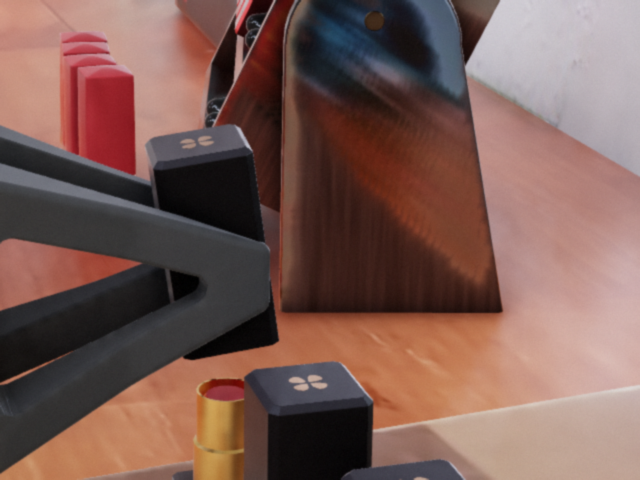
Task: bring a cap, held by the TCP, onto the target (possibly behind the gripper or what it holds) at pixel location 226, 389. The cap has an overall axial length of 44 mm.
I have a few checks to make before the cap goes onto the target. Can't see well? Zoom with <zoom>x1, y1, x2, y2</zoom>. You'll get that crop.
<zoom>0, 100, 380, 480</zoom>
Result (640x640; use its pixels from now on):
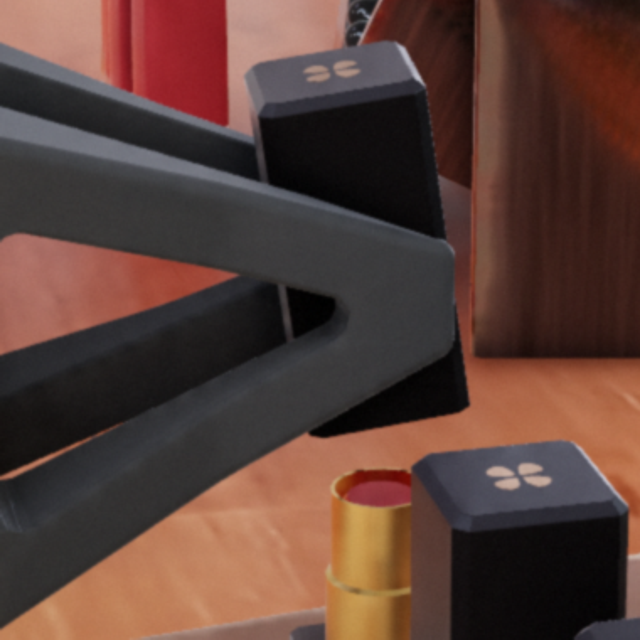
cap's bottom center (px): (380,394)
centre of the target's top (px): (381,487)
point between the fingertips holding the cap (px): (428,267)
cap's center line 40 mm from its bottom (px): (336,100)
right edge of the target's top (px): (432,487)
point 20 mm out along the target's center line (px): (382,342)
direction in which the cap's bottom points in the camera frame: [0.12, 0.93, 0.36]
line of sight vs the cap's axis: 67°
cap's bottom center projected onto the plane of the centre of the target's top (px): (380,480)
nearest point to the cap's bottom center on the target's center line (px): (381,401)

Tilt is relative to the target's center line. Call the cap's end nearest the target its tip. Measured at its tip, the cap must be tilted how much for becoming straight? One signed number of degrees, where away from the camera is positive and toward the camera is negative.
-2°

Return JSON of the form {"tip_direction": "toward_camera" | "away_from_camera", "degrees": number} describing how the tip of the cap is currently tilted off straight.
{"tip_direction": "away_from_camera", "degrees": 2}

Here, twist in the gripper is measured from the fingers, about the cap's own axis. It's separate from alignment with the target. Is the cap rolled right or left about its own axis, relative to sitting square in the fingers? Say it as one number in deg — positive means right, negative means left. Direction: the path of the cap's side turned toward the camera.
-7

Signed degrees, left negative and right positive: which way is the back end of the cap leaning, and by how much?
-8°

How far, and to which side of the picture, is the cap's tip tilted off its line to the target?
8° to the right

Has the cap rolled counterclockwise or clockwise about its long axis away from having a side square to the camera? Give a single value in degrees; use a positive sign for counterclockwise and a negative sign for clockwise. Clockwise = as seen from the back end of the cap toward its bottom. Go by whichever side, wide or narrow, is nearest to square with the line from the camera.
5

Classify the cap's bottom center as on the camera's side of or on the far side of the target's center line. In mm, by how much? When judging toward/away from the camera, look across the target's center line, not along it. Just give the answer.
far side, 2.4 mm

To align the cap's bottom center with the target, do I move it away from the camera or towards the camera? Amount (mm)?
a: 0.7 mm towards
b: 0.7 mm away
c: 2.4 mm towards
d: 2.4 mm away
c
